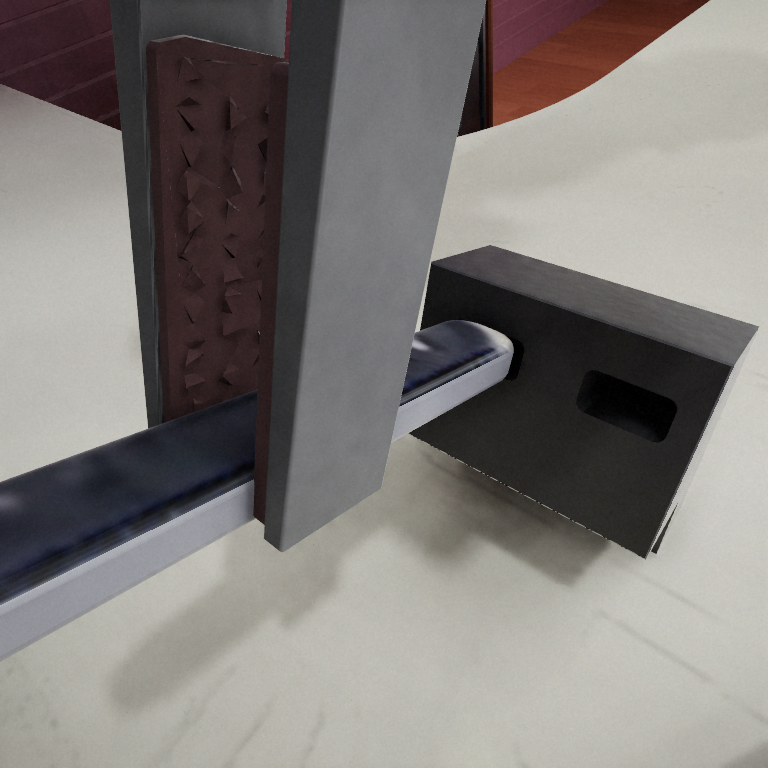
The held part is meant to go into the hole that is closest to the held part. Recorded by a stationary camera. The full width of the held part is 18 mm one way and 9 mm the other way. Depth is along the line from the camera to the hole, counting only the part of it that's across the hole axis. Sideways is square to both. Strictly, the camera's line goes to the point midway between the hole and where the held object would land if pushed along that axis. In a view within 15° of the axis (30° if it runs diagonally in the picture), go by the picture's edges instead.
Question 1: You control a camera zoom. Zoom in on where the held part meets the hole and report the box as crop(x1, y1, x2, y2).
crop(370, 230, 590, 450)
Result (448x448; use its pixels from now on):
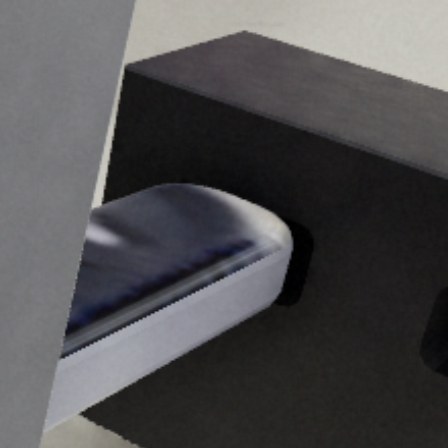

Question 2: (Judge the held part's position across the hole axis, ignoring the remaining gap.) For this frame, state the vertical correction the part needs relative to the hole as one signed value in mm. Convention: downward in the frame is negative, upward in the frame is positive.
-0.7 mm

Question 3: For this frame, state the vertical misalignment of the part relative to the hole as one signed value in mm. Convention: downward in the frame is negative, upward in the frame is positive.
+0.7 mm

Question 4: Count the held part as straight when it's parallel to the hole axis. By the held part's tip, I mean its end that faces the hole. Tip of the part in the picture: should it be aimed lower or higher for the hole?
higher

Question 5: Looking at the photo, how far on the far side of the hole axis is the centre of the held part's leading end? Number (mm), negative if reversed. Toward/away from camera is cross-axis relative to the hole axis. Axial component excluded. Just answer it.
-3.1

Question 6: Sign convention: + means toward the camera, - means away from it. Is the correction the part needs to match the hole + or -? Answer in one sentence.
The correction is -.

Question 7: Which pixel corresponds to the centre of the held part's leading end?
(239, 232)

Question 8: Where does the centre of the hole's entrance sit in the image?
(233, 242)

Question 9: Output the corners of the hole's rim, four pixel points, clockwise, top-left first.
(171, 174), (318, 230), (296, 312), (156, 252)

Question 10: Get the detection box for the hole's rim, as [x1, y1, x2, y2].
[156, 174, 318, 312]

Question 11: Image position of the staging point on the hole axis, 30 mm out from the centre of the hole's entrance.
(83, 323)

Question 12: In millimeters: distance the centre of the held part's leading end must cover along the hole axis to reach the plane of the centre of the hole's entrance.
2.6 mm

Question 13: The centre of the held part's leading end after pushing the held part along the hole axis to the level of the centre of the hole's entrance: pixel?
(250, 226)

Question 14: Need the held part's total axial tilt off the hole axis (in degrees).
2
